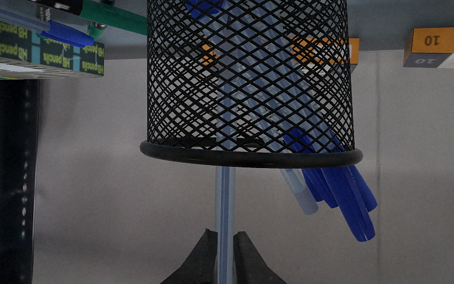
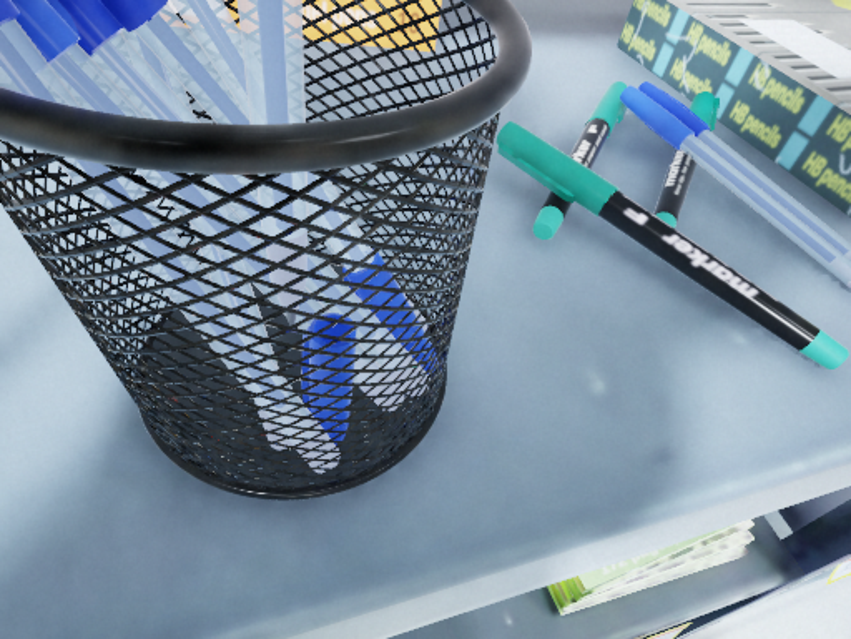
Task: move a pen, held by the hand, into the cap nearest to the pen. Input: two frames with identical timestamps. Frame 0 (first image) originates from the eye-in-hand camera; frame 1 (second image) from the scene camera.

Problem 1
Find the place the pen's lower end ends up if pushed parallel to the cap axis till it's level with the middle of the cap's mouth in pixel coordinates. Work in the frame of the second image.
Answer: x=292, y=331
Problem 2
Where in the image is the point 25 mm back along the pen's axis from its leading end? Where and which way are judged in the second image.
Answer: x=285, y=224
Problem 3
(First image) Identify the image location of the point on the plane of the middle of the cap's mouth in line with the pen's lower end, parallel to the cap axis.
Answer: x=229, y=10
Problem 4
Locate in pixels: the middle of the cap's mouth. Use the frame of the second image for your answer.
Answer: x=333, y=329
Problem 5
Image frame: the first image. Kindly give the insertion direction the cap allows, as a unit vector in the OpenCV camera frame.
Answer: [0.04, -1.00, -0.06]
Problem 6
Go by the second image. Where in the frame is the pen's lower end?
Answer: x=292, y=327
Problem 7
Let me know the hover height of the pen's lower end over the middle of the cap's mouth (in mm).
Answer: 1
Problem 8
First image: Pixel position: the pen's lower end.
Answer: x=229, y=13
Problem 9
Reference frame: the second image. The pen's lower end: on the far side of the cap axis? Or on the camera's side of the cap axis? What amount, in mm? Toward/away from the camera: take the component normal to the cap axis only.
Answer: 1 mm to the camera's side
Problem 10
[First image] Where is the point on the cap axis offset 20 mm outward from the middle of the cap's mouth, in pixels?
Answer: x=207, y=65
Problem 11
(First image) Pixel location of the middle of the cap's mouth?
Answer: x=208, y=11
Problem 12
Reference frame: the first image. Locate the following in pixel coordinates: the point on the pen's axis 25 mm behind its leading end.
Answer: x=227, y=82
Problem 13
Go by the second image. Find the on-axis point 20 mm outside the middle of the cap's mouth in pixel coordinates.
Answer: x=335, y=252
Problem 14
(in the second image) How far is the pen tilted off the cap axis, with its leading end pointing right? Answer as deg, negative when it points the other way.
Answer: 1
